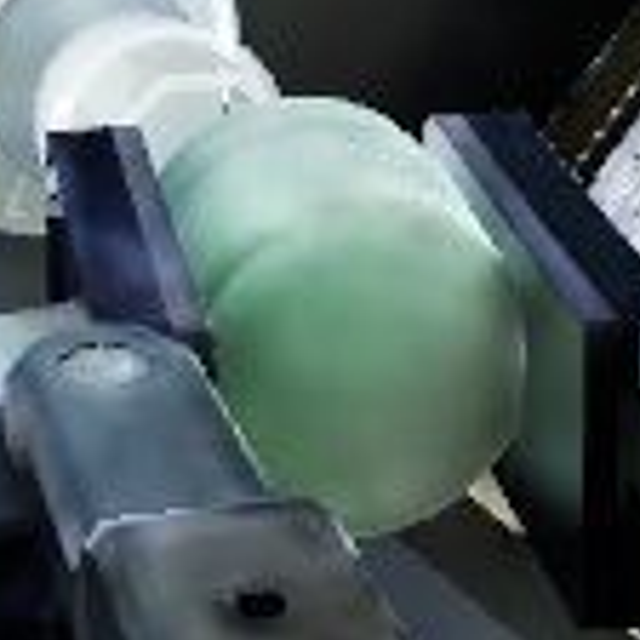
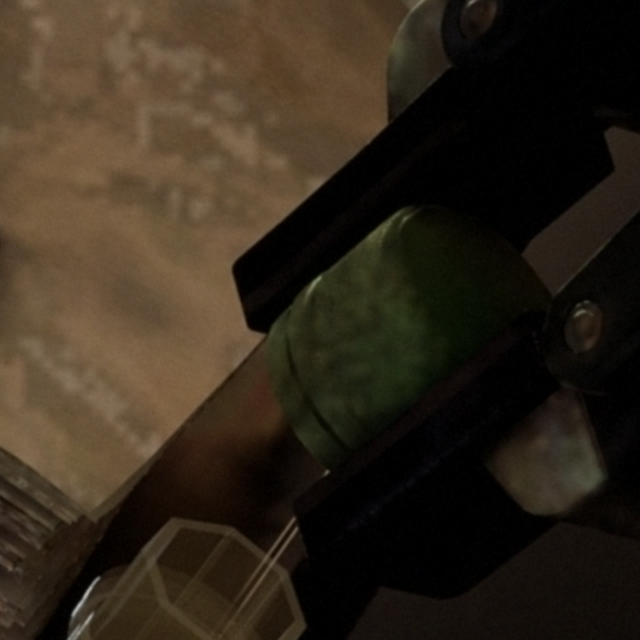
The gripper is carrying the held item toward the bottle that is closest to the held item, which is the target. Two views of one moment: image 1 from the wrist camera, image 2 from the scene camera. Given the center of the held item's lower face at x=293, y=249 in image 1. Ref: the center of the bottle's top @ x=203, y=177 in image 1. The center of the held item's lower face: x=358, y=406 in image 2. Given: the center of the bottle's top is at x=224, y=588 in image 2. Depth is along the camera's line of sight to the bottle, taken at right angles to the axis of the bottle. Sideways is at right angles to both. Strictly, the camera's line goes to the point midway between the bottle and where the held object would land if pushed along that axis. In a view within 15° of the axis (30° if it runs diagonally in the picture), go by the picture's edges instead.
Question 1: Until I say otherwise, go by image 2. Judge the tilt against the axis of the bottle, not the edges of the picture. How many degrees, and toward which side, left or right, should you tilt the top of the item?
10 degrees, left
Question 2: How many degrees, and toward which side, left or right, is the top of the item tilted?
10 degrees, right
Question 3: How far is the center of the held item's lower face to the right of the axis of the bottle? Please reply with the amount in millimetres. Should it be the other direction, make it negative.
-0.4
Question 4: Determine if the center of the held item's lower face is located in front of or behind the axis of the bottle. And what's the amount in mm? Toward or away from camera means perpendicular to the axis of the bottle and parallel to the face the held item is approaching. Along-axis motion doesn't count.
4.1 mm in front
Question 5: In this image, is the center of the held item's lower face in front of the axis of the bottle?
yes
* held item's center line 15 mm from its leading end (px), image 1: x=339, y=342
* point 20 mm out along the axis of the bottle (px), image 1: x=273, y=239
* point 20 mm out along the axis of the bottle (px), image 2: x=314, y=470
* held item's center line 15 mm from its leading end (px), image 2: x=452, y=326
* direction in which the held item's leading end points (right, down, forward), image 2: [-0.61, 0.53, 0.59]
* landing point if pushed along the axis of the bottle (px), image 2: x=208, y=603
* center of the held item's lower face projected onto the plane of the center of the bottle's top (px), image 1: x=175, y=146
